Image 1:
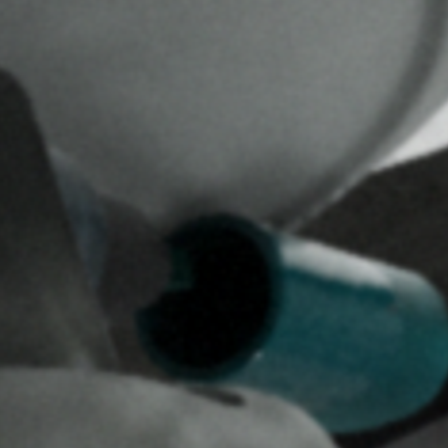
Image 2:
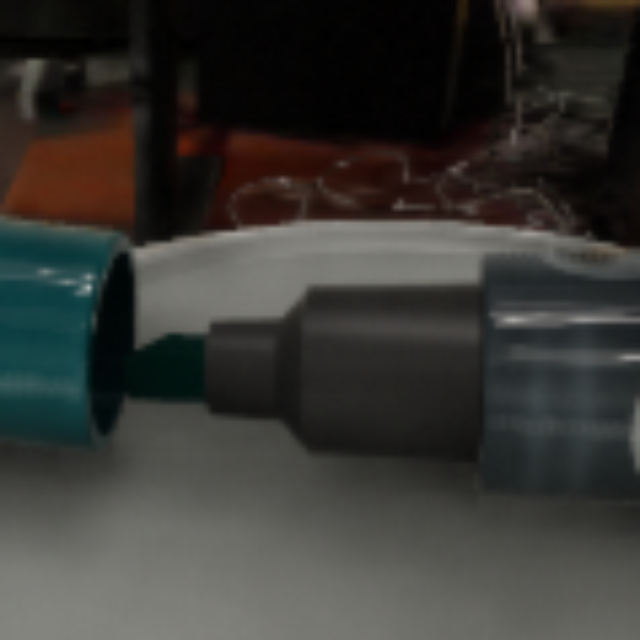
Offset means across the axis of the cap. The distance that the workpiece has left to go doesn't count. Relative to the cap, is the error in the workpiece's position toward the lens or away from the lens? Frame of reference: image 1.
Away from the lens
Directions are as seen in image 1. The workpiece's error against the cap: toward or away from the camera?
Away
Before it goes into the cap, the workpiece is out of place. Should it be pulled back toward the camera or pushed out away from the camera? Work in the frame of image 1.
Pulled back
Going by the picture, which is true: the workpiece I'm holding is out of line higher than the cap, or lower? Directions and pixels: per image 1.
higher
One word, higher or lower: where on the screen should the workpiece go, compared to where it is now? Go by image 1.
lower
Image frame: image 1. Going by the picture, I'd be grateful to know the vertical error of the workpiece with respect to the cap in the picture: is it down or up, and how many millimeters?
Up, 1.3 mm
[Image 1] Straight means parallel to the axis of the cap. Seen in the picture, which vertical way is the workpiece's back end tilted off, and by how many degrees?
Down, 5°
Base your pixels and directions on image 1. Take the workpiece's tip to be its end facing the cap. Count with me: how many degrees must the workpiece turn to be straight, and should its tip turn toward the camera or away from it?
5 degrees, toward the camera.
